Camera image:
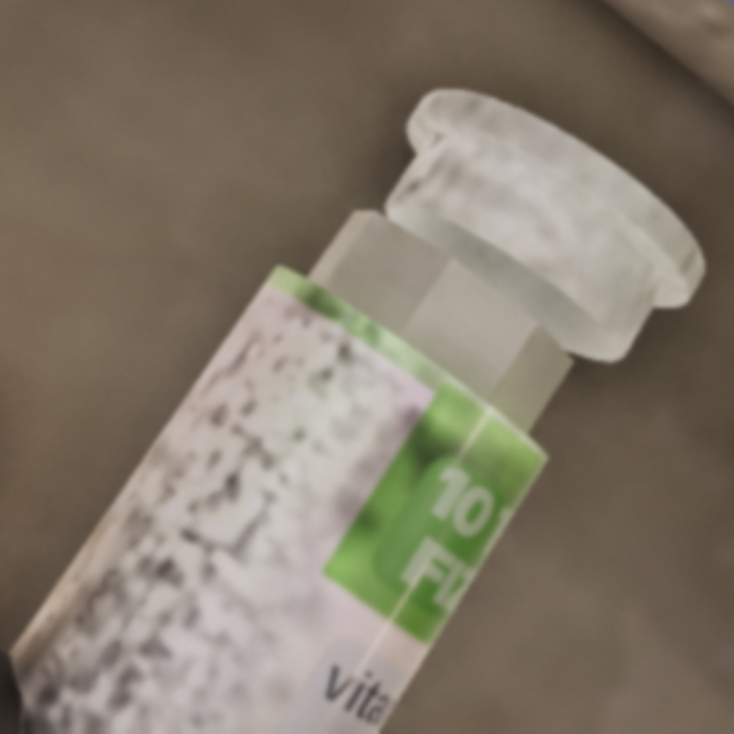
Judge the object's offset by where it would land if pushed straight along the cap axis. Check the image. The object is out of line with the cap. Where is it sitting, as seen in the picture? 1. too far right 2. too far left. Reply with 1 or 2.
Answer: 2
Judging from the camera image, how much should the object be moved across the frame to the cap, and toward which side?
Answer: 3.1 mm toward the right
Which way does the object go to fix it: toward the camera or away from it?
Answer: Away from the camera, 20.3 mm.
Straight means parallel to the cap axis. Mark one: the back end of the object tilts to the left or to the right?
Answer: left
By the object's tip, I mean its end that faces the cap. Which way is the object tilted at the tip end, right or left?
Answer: Right
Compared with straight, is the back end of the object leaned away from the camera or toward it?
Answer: Away from the camera
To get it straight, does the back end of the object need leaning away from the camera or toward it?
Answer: Toward the camera
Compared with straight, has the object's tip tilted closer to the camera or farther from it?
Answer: Closer to the camera.
